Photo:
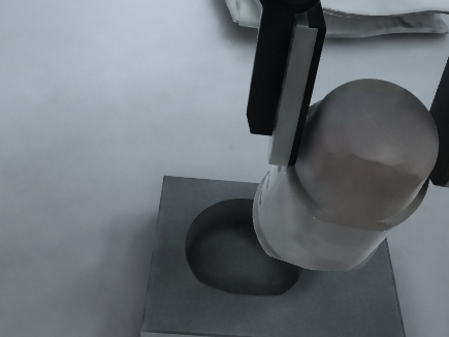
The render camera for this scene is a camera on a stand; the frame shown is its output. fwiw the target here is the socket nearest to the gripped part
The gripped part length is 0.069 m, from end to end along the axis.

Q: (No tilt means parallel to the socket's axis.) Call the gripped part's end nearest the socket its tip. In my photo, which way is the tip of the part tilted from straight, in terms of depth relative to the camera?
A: Away from the camera
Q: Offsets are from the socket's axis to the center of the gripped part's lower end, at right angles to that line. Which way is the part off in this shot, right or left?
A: It's off to the right.
